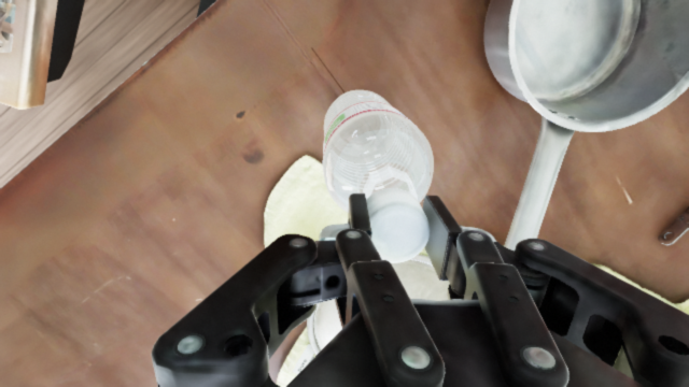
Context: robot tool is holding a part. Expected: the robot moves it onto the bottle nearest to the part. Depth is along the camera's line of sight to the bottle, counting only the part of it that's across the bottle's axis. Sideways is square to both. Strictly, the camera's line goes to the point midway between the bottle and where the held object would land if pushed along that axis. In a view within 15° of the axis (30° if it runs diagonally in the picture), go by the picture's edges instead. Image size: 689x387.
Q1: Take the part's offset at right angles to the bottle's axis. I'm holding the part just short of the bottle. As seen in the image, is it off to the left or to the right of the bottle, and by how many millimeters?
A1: To the left, 4 mm

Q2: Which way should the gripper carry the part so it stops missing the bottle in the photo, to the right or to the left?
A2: It should carry it to the right.

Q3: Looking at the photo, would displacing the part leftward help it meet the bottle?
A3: No

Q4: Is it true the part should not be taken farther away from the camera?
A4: Yes

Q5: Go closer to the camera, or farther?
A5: Closer.

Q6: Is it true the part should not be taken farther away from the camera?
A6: Yes
